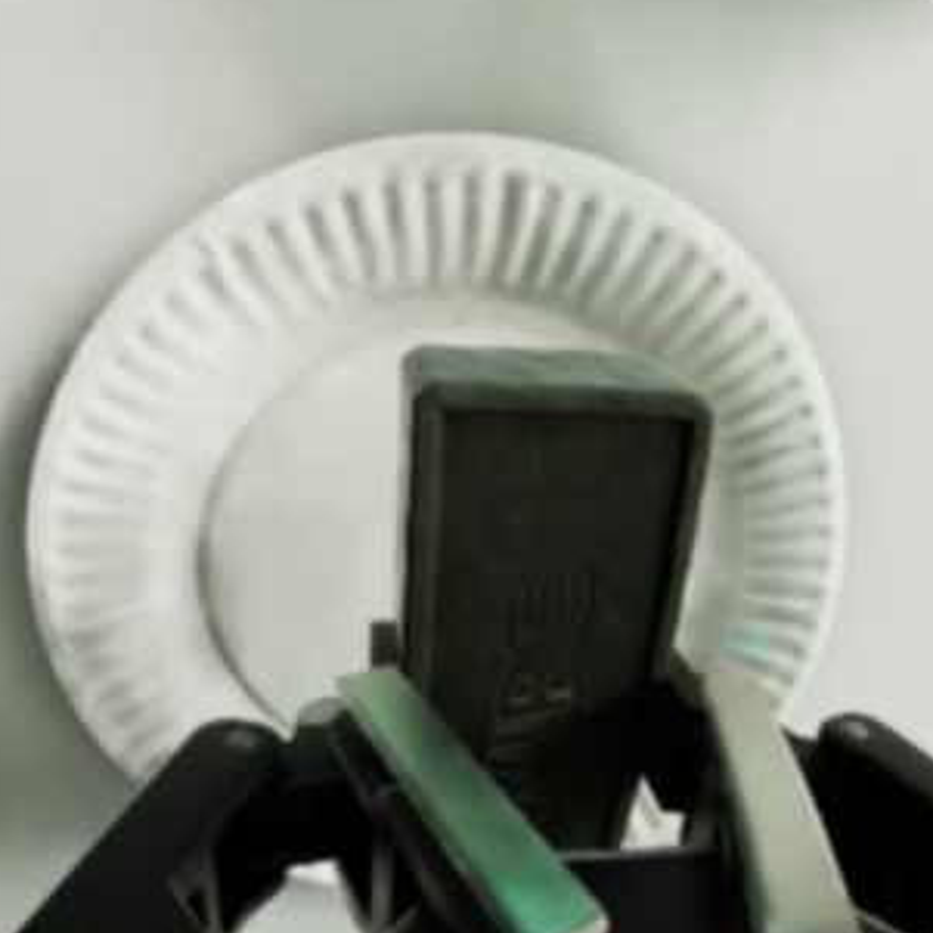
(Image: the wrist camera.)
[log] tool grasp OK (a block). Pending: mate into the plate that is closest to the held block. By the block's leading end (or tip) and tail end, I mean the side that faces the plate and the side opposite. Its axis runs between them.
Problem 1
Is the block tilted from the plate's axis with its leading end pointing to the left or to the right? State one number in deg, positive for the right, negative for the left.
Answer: 0
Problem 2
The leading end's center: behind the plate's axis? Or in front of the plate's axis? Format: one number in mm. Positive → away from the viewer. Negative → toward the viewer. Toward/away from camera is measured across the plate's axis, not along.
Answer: -9.9
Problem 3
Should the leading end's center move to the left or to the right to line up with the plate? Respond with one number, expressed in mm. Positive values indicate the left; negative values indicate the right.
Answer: 4.5
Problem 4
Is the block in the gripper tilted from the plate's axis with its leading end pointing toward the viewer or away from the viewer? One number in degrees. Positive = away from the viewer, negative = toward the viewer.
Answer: 0
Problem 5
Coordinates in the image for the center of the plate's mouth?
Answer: (473, 594)
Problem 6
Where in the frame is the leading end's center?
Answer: (506, 641)
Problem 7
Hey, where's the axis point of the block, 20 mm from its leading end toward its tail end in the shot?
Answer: (522, 695)
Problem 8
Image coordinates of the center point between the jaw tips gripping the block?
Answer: (510, 662)
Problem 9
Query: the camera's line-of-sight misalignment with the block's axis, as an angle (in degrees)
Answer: 33
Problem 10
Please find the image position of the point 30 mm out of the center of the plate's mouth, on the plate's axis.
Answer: (489, 656)
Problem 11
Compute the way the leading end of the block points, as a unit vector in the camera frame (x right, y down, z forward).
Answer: [0.04, -0.45, 0.89]
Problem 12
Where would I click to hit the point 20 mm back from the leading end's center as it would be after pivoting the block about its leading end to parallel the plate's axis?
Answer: (522, 695)
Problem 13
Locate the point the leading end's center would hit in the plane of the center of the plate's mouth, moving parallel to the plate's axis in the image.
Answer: (481, 557)
